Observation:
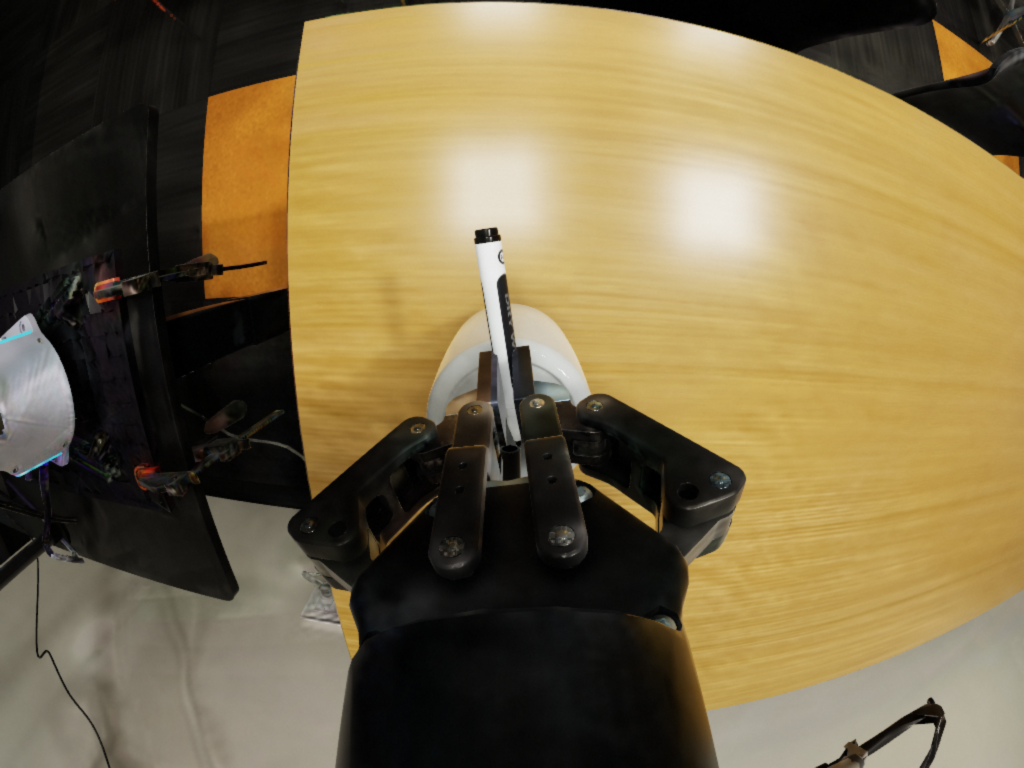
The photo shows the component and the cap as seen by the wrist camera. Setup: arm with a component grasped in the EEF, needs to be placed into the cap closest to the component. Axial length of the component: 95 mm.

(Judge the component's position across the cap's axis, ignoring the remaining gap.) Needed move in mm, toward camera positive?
-7 mm

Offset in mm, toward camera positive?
7 mm

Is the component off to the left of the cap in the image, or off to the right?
It's off to the right.

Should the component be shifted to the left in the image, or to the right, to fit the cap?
It should be shifted to the left.

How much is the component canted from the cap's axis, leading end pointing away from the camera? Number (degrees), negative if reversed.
5

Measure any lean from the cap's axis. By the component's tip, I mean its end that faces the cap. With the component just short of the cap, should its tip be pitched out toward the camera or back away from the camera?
Out toward the camera

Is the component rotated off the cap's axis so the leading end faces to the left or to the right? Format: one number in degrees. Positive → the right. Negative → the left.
7

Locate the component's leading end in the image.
(519,447)

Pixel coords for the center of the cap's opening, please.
(509,448)

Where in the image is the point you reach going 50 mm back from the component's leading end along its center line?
(502,339)

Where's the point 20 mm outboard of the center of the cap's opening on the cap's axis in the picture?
(508,408)

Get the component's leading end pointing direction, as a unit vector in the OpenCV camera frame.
[0.14, 0.93, 0.35]

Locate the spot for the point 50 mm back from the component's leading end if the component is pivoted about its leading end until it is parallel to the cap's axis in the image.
(516,336)

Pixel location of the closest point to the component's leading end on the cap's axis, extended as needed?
(509,440)

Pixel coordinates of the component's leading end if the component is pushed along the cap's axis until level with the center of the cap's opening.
(519,455)
